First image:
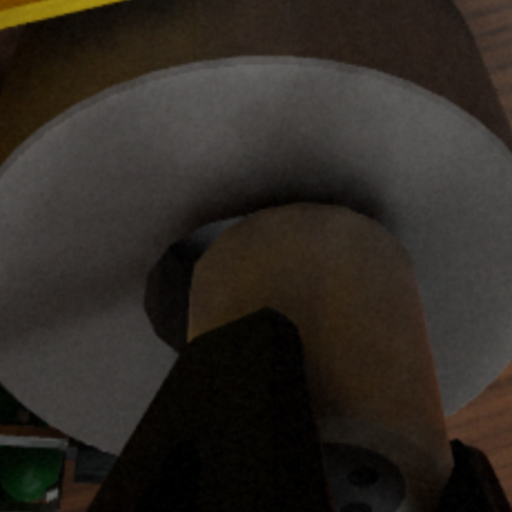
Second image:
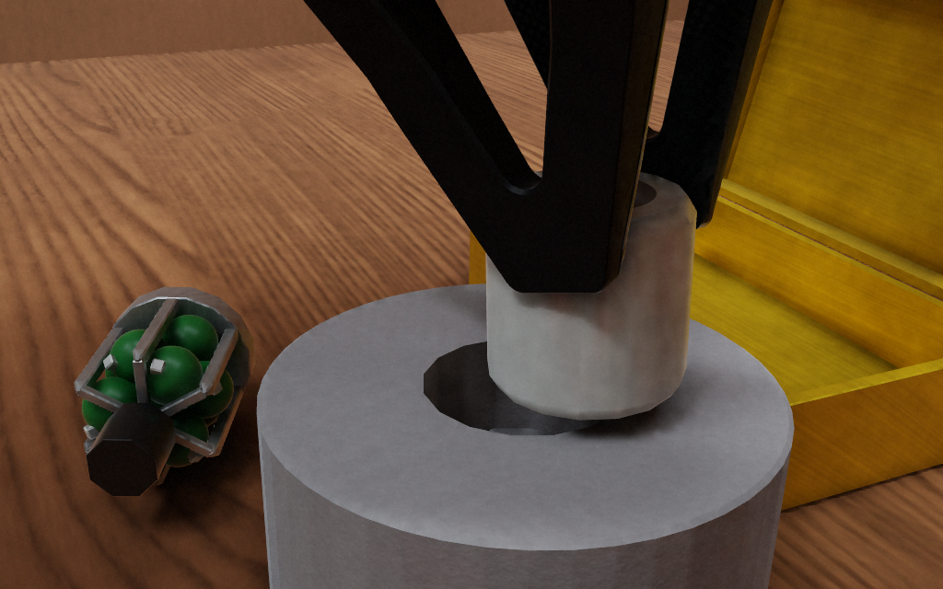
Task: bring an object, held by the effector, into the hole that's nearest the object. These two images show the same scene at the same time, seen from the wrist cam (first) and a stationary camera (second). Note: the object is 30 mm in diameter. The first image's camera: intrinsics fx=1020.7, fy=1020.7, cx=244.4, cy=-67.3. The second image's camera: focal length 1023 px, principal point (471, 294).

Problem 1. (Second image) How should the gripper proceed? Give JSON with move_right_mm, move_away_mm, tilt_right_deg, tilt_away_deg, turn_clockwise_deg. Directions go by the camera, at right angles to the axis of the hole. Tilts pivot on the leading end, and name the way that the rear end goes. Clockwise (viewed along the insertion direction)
{"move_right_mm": -9.7, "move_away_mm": 3.4, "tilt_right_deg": 2, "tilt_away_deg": -1, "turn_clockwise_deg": 0}
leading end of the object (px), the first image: (302, 274)
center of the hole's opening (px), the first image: (257, 298)
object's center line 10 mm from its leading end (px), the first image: (307, 337)
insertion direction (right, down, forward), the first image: [-0.04, -0.49, 0.87]
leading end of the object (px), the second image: (585, 377)
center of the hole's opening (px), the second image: (522, 383)
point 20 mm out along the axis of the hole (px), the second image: (527, 267)
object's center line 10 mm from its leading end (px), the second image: (586, 318)
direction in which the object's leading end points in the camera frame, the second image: [0.02, 0.92, 0.38]
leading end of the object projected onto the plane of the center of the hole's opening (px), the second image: (583, 397)
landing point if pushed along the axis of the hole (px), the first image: (300, 254)
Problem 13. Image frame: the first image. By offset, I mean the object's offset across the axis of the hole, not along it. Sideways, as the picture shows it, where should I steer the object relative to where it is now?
Further left
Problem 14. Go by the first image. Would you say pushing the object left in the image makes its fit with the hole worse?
No
